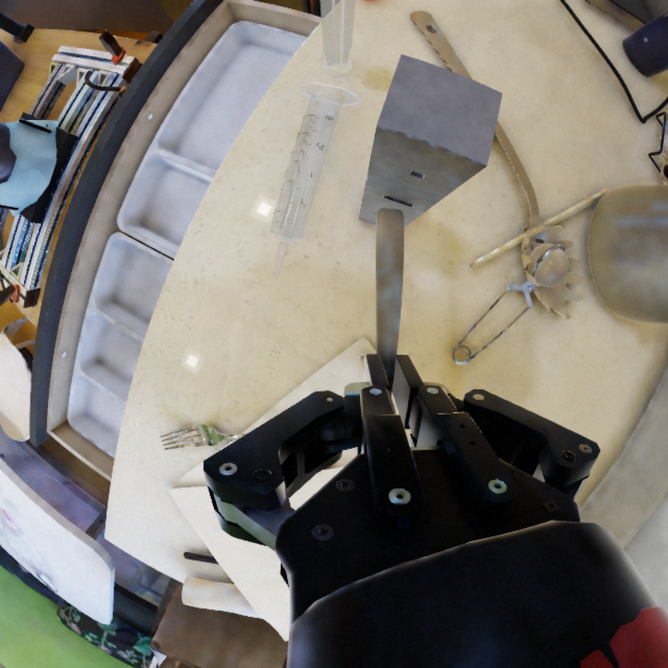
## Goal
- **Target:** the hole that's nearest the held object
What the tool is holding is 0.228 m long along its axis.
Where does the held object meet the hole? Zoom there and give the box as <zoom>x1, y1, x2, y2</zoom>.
<zoom>320, 180, 450, 310</zoom>
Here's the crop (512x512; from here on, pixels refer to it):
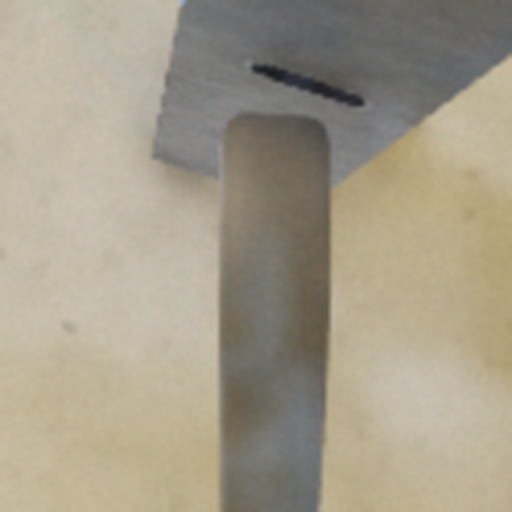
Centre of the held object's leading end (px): (275, 114)
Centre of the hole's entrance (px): (308, 85)
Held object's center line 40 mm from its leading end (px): (271, 408)
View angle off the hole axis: 76°
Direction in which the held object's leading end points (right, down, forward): [0.03, -1.00, -0.09]
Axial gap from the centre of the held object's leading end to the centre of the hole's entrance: 7.4 mm
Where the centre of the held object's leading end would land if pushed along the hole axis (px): (291, 65)

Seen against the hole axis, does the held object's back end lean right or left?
Right

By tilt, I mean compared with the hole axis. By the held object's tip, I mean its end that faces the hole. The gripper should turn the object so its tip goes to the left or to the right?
So the tip goes to the right.

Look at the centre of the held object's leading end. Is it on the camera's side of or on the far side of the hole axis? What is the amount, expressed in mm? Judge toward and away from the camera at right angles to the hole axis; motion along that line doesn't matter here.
Hard to tell from this view: probably between 17.0 mm to the camera's side and 6.0 mm to the camera's side. A closer look or another angle would help.

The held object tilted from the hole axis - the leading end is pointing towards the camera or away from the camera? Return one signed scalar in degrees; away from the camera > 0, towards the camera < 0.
5
